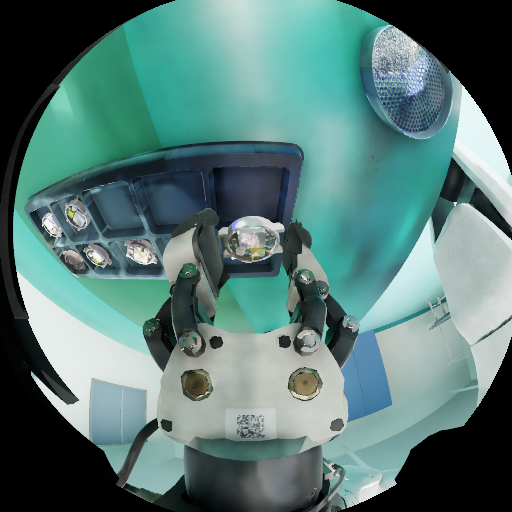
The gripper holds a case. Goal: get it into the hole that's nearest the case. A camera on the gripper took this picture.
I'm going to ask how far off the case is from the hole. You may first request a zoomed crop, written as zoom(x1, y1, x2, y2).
zoom(180, 130, 330, 280)
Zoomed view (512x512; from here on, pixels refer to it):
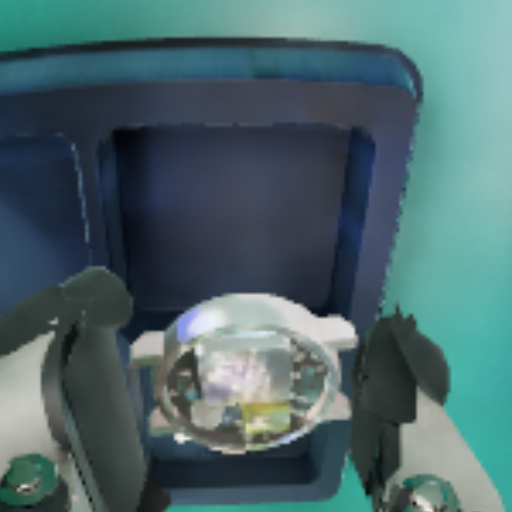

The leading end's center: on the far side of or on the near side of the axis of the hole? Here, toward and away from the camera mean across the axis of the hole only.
far side

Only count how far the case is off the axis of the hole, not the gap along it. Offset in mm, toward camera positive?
-4.9 mm

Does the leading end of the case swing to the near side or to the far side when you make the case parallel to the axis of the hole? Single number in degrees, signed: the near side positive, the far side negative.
-1
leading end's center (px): (244, 359)
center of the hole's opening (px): (235, 244)
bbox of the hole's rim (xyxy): [96, 128, 377, 345]
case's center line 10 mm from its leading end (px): (247, 394)
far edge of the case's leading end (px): (250, 417)
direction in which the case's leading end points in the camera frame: [-0.07, -0.76, 0.65]
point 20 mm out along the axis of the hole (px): (239, 291)
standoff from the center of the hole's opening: 36.9 mm
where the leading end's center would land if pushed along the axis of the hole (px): (235, 260)
